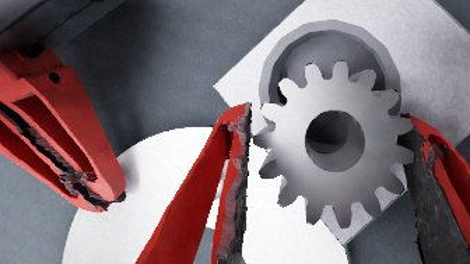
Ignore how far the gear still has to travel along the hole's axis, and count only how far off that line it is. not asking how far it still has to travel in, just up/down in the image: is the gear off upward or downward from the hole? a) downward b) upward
a
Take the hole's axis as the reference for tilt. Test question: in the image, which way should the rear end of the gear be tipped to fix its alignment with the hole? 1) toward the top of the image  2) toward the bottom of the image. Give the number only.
2
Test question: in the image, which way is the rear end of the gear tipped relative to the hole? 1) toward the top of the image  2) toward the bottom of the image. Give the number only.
1
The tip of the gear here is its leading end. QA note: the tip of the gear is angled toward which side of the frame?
Left
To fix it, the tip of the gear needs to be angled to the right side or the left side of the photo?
It needs to be angled to the right side.
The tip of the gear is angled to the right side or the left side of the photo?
It is angled to the left side.
